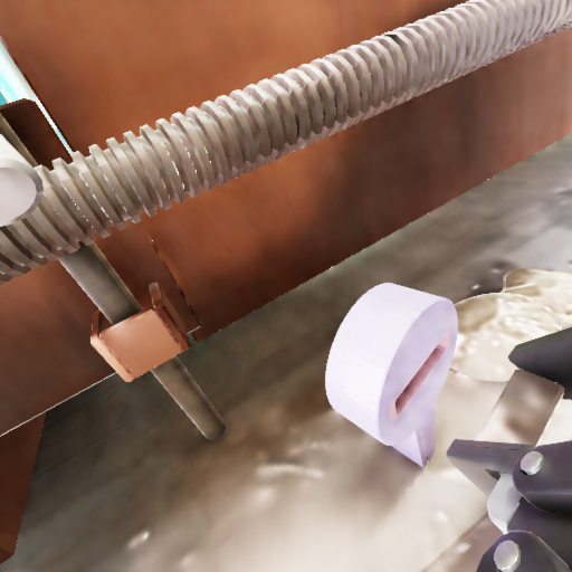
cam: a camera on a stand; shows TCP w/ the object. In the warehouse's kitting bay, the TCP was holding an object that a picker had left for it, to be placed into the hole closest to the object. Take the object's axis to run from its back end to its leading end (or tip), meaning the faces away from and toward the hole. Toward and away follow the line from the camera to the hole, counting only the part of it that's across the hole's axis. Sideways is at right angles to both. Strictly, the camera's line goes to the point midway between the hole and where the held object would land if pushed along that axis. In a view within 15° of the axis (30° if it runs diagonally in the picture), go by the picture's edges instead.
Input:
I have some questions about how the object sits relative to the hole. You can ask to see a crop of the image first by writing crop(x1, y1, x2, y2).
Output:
crop(362, 290, 572, 500)
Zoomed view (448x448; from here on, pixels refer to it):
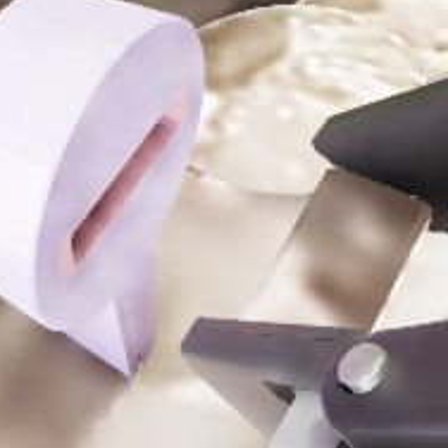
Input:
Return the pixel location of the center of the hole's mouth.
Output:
(129, 176)
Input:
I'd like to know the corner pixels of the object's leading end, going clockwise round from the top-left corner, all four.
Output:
(330, 159), (328, 185), (222, 369), (219, 349)
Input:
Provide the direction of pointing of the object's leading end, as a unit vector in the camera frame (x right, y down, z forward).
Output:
[-0.63, -0.29, 0.72]
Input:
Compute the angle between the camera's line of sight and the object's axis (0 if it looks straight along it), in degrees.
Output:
81
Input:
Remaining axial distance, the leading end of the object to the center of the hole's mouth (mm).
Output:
25 mm
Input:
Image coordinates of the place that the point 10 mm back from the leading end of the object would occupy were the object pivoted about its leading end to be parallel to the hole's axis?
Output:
(350, 296)
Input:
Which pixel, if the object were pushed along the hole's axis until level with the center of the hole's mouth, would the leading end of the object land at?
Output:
(129, 189)
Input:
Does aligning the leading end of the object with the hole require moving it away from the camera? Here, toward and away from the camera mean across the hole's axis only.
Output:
No
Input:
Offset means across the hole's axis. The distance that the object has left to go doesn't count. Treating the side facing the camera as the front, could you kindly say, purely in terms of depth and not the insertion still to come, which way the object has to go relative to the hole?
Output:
Toward the front
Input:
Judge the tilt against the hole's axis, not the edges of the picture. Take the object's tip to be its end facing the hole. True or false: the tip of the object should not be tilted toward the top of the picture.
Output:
True
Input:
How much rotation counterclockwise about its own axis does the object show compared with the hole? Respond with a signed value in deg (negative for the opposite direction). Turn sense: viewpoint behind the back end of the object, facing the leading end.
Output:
+9
